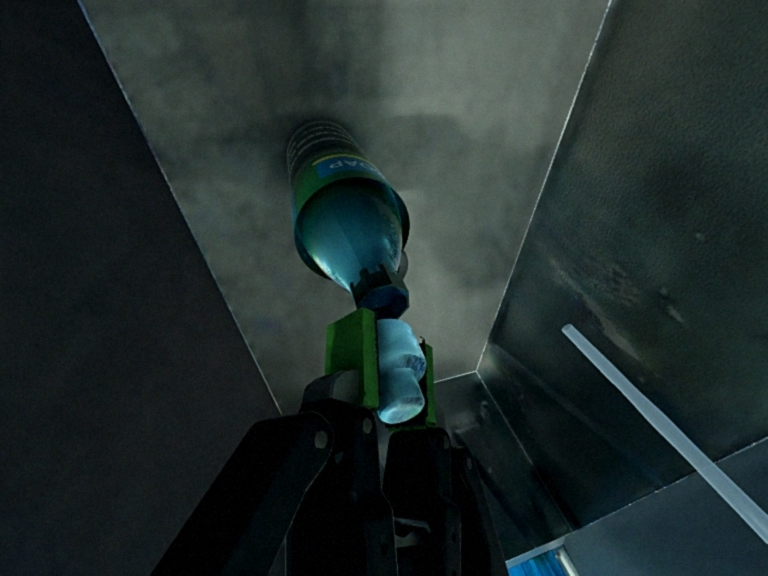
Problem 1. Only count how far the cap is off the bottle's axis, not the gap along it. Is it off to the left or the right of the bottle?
left

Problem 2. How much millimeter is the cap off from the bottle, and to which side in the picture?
8.9 mm to the left

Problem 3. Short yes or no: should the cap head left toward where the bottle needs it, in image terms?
No

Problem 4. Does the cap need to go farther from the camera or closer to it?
Closer to the camera, by 6.5 mm.

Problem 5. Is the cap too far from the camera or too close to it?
Too far from the camera, by 6.5 mm.
